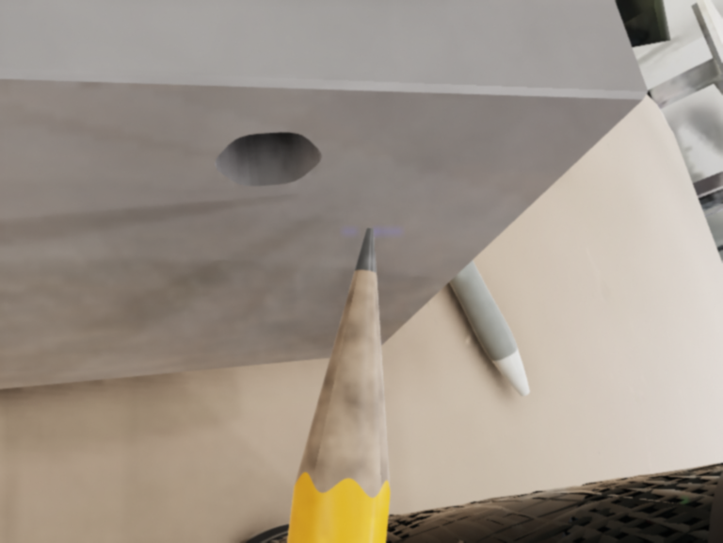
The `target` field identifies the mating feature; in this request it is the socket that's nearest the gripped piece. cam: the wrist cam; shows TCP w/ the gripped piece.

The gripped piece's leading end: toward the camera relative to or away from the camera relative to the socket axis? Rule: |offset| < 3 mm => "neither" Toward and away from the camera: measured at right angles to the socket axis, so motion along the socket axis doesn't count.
away

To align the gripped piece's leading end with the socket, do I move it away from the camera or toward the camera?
toward

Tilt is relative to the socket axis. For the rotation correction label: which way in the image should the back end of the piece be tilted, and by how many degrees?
Right, 15°

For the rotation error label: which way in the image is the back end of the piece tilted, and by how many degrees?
Left, 15°

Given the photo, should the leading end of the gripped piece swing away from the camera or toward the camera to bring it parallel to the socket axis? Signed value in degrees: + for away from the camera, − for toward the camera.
6

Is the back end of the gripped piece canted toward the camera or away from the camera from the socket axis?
away

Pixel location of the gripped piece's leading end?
(370, 227)

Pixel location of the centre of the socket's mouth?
(269, 161)

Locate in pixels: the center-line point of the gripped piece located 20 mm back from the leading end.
(343, 481)

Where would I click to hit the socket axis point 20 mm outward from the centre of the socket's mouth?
(303, 435)

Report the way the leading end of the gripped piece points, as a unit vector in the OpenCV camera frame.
[0.10, -0.97, 0.23]

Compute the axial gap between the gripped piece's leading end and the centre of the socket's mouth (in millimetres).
3.6 mm

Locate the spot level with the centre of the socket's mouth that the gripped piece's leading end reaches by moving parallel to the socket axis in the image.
(363, 189)
